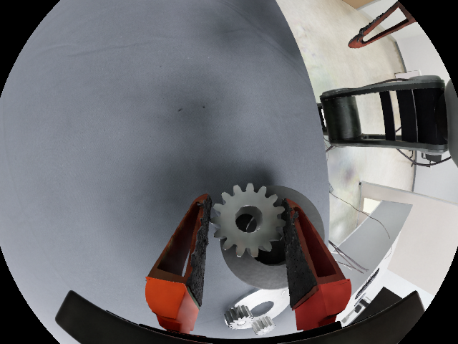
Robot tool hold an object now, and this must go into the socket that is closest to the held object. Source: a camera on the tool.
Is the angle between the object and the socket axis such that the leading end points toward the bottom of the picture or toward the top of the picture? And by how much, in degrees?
3 degrees up

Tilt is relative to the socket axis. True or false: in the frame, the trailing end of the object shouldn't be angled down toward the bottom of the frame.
True

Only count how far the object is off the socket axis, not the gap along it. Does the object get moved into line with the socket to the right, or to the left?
right

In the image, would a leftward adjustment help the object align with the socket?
No

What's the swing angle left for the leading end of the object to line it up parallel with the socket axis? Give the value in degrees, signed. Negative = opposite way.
-3

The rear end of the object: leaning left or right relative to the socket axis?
Right

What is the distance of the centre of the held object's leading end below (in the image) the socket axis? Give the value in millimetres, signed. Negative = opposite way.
-8.9

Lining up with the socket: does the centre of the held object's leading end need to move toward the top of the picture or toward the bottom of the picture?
Down
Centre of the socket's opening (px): (275, 236)
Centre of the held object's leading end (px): (245, 224)
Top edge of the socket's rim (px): (273, 207)
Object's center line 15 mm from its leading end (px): (247, 221)
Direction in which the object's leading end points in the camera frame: [0.03, 0.42, 0.91]
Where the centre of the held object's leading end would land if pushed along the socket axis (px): (245, 225)
